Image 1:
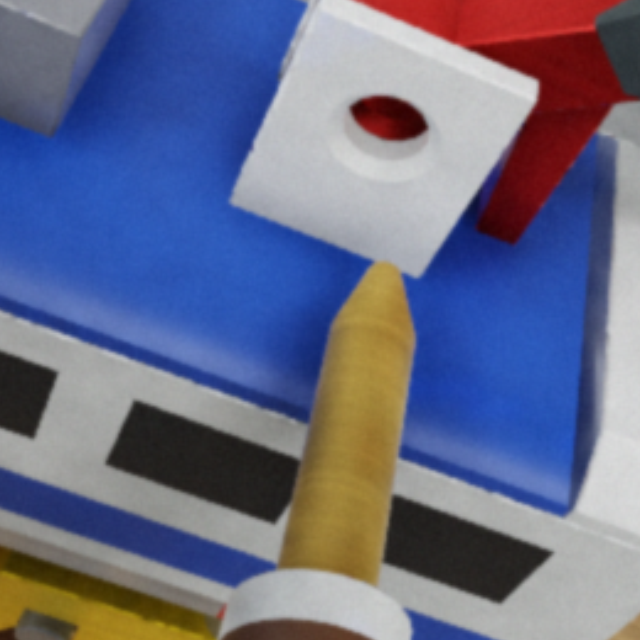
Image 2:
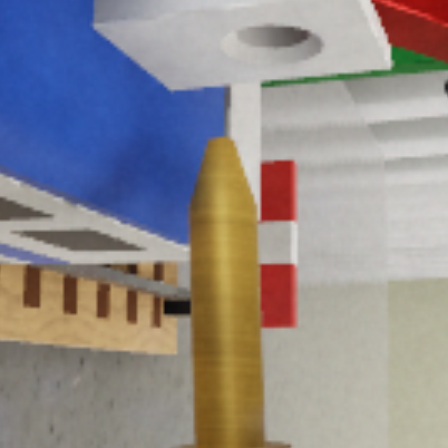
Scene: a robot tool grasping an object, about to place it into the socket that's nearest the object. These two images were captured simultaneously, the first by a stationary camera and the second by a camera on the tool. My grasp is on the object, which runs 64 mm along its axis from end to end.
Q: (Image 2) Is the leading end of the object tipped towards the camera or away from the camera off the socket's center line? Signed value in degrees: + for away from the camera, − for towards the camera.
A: 0

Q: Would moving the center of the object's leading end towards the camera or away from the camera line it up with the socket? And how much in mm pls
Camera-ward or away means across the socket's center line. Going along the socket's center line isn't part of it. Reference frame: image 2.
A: towards, 7.3 mm

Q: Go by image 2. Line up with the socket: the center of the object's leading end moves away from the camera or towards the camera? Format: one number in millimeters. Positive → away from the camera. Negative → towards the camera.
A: -7.3

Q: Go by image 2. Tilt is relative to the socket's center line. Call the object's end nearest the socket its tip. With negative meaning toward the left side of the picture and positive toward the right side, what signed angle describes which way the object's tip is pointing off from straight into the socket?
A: -4°

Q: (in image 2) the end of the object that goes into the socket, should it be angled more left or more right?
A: right
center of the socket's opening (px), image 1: (384, 137)
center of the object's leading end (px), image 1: (384, 273)
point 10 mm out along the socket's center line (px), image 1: (363, 210)
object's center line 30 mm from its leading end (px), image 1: (332, 551)
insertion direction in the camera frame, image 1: [0.15, -0.66, 0.73]
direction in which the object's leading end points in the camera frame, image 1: [0.10, -0.63, 0.77]
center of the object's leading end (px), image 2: (220, 140)
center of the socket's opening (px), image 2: (273, 44)
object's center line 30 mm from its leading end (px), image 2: (228, 399)
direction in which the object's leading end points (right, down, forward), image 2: [-0.04, -0.97, 0.25]
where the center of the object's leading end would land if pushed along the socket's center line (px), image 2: (224, 65)
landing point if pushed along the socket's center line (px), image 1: (401, 203)
